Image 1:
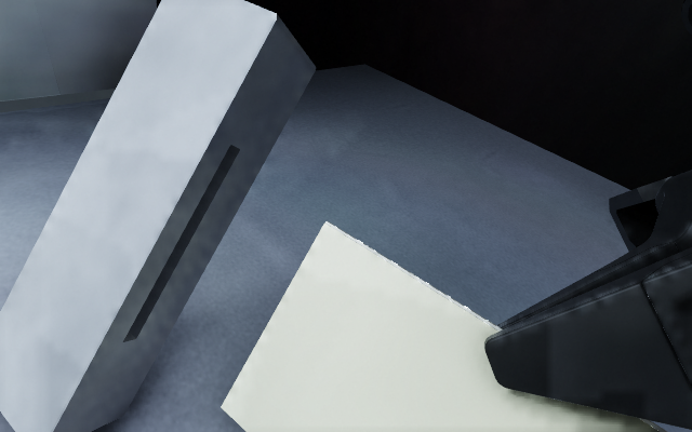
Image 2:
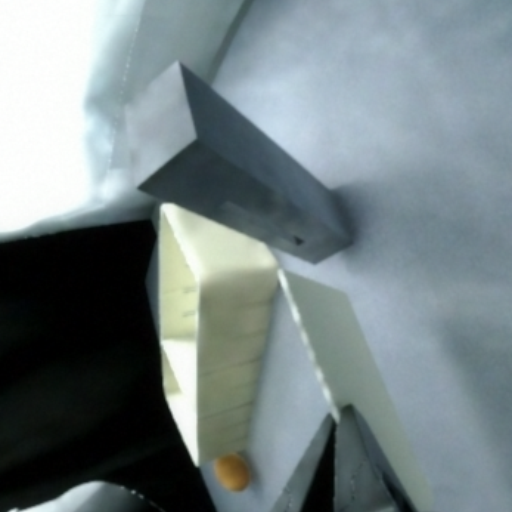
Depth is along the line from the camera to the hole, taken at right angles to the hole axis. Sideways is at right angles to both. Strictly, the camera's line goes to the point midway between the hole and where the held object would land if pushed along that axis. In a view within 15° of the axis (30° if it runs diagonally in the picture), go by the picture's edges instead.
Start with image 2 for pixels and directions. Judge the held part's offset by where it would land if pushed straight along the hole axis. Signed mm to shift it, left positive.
11.2 mm
